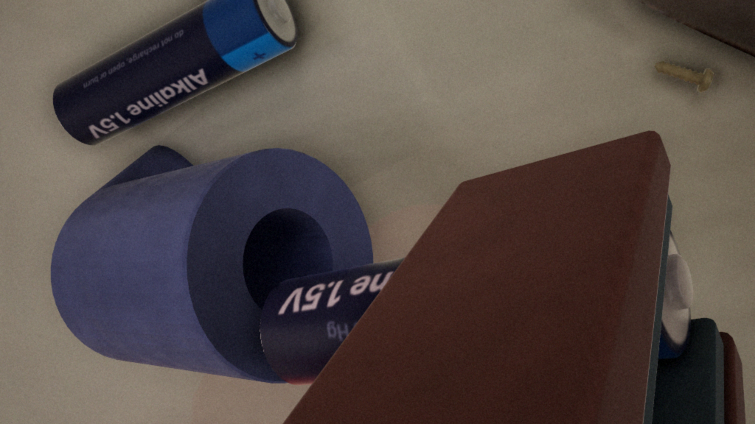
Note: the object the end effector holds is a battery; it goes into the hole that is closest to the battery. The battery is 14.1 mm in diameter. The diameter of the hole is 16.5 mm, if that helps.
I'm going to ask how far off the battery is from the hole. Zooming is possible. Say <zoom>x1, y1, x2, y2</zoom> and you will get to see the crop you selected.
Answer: <zoom>80, 34, 470, 424</zoom>
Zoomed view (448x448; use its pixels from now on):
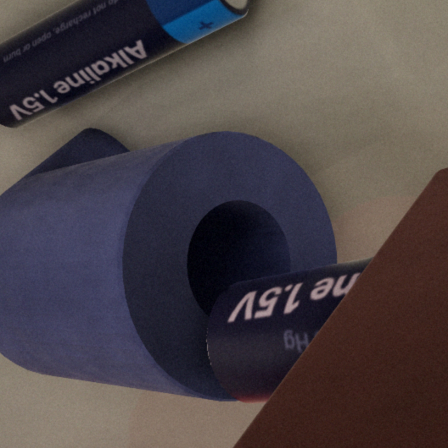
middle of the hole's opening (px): (241, 264)
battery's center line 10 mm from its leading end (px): (314, 333)
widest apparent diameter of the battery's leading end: 122 px
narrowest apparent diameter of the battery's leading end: 83 px
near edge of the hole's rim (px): (186, 261)
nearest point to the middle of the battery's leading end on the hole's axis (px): (280, 262)
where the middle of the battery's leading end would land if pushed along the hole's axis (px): (208, 339)

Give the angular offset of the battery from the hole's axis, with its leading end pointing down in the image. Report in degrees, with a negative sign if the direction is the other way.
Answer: +7.3

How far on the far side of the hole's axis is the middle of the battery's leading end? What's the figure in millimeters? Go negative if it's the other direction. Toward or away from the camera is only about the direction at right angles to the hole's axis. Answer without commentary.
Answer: -4.9

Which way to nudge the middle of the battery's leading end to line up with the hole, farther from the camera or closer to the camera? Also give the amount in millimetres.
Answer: farther, 4.9 mm

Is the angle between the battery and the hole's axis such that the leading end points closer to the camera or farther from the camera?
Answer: closer
